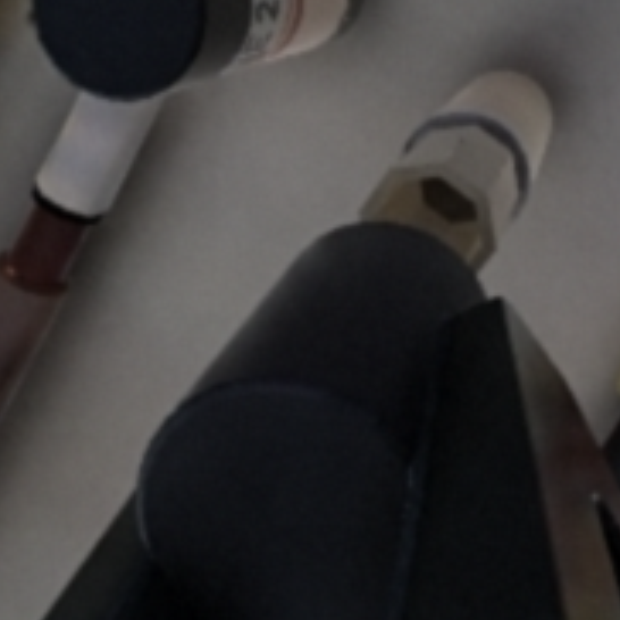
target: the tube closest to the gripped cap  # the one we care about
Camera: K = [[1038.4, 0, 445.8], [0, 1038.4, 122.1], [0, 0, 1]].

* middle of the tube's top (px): [426, 230]
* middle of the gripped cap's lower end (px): [384, 322]
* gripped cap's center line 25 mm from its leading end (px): [302, 489]
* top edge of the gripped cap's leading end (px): [382, 217]
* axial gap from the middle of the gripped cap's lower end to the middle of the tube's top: 17.1 mm

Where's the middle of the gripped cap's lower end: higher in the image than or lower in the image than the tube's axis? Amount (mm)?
lower, 3.6 mm

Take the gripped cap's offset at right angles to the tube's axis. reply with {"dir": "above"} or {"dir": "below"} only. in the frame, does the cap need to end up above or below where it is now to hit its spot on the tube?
{"dir": "above"}

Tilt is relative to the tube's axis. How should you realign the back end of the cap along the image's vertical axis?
Tilt it up

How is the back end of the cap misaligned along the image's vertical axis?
Tilted down
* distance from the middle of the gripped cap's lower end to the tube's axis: 3.6 mm
